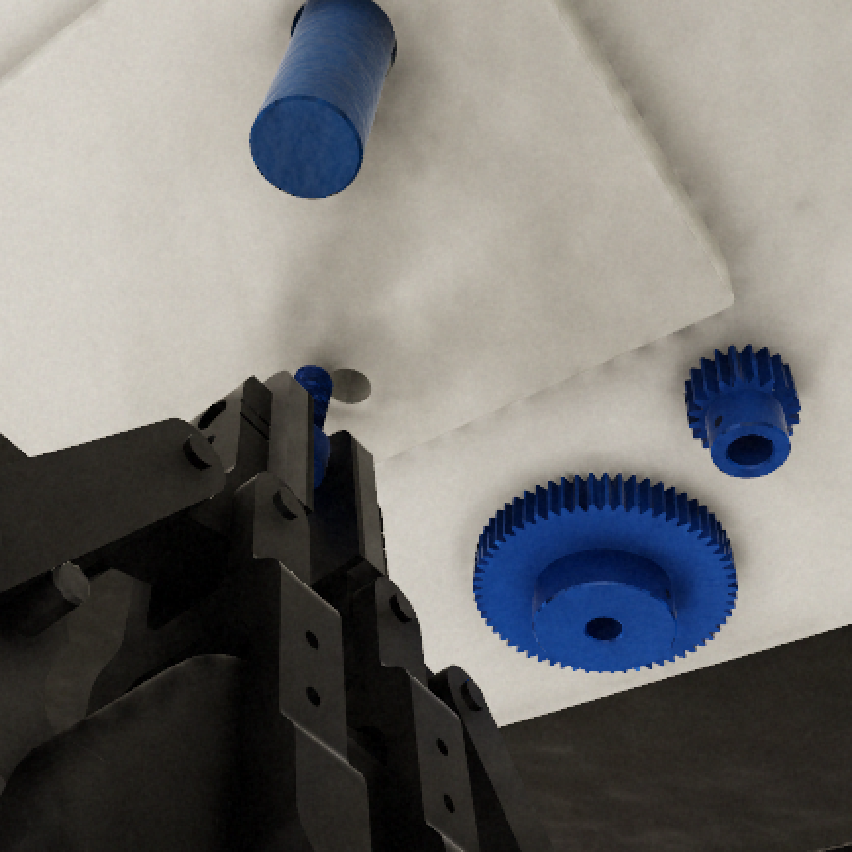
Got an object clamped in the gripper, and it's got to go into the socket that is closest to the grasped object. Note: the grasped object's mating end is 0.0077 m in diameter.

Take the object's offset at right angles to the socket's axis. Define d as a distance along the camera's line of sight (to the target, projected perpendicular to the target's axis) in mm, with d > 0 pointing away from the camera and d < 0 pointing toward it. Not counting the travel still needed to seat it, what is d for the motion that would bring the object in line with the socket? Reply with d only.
2.4
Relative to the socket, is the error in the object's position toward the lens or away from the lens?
Toward the lens
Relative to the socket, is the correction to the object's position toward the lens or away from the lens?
Away from the lens
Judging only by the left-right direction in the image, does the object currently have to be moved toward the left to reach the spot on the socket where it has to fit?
No
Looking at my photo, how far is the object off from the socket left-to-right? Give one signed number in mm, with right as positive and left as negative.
-7.0 mm
